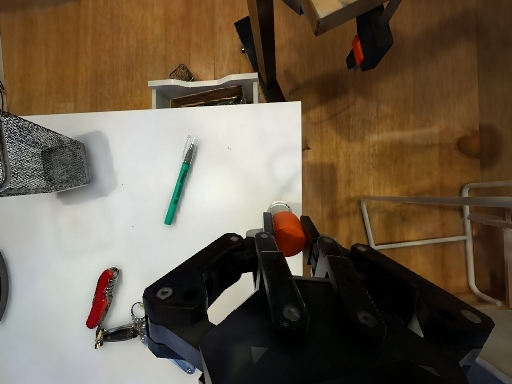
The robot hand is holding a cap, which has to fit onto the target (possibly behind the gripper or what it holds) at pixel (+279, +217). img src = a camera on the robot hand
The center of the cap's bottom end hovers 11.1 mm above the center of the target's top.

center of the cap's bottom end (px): [283, 225]
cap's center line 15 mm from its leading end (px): [286, 235]
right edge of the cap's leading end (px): [300, 225]
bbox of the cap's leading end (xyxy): [267, 211, 300, 239]
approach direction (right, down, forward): [0.11, 0.02, 0.99]
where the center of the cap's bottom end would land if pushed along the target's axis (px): [283, 223]
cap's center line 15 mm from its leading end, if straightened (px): [284, 228]

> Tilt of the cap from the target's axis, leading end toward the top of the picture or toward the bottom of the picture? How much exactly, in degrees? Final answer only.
20 degrees up

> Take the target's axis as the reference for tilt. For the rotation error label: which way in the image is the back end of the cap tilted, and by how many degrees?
Right, 4°

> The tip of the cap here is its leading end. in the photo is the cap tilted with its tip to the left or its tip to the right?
left

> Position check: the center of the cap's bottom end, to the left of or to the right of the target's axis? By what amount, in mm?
3.5 mm right

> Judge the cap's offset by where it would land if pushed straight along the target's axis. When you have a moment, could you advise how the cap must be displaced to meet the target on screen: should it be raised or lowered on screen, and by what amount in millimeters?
Raised, 5.5 mm

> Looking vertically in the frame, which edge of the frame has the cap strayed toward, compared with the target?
The bottom edge
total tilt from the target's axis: 21 degrees
